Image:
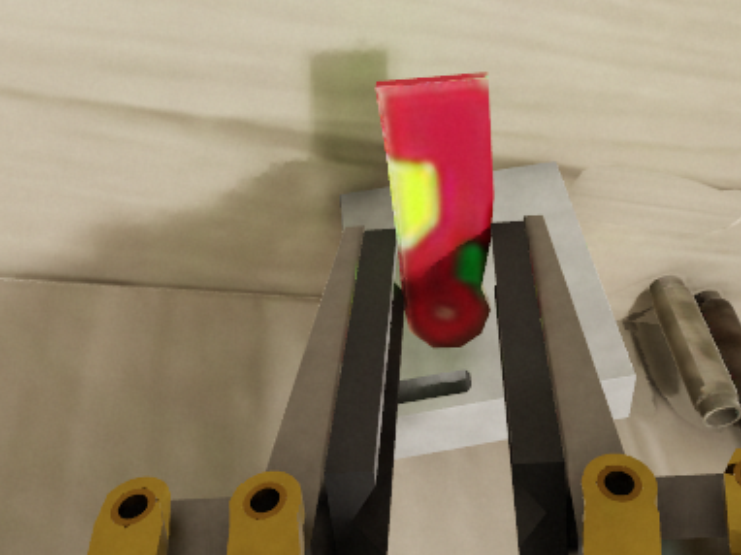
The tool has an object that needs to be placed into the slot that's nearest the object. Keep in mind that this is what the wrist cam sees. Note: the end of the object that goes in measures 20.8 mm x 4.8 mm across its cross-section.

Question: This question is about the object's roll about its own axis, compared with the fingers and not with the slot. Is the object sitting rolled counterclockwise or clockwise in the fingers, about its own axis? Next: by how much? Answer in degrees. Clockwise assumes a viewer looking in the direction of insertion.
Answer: 6° counterclockwise
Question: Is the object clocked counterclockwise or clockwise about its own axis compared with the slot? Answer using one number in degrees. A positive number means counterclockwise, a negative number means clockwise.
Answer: -2
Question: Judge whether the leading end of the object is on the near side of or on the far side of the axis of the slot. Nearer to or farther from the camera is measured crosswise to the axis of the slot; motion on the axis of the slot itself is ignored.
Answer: Near side
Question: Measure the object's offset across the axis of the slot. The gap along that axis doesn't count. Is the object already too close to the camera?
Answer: Yes
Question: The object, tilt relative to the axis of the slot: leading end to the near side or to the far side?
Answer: Near side
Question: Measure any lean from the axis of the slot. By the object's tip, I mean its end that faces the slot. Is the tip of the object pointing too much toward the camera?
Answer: Yes
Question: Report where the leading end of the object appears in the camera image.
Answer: [450, 344]
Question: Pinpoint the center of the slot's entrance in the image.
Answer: [429, 386]
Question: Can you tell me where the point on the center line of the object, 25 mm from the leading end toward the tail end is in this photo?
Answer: [443, 260]
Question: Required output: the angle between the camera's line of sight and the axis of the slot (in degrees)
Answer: 29
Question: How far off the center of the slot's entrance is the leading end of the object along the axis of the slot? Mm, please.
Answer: 24 mm
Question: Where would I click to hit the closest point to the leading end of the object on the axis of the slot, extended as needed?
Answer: [423, 335]
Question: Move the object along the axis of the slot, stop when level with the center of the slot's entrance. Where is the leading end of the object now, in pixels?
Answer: [454, 396]
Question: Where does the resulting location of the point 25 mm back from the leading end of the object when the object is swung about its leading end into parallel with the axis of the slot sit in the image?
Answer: [445, 281]
